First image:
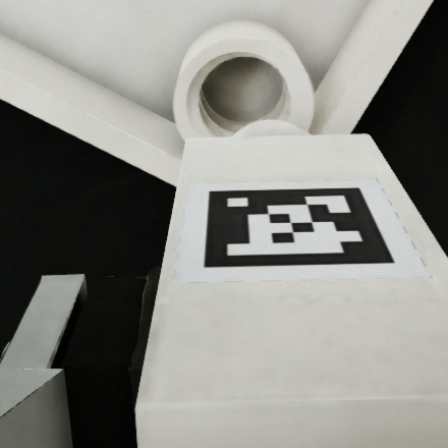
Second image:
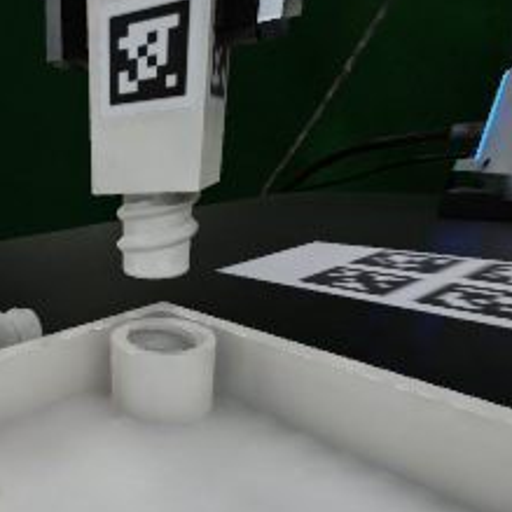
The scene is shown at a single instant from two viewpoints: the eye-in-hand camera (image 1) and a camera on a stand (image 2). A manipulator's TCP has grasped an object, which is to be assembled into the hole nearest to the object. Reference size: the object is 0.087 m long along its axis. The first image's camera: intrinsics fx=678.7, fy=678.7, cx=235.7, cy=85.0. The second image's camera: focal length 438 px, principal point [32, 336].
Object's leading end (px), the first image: [269, 164]
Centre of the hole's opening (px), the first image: [240, 102]
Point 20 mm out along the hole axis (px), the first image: [242, 130]
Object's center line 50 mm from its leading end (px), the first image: [291, 301]
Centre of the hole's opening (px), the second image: [163, 336]
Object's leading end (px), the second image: [155, 271]
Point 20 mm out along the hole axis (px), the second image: [165, 275]
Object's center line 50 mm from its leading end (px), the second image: [160, 96]
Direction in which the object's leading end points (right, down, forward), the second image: [0.08, 0.92, 0.38]
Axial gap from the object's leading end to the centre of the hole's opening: 18.9 mm
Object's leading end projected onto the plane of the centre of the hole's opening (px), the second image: [154, 326]
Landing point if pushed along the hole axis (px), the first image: [264, 135]

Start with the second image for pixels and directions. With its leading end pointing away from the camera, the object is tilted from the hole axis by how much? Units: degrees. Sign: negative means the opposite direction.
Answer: 0

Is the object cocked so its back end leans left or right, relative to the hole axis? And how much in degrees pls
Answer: 0°

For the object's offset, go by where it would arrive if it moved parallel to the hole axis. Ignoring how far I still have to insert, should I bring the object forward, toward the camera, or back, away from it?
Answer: I should bring it forward.

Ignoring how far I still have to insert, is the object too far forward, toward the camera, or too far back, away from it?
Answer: It's too far back.
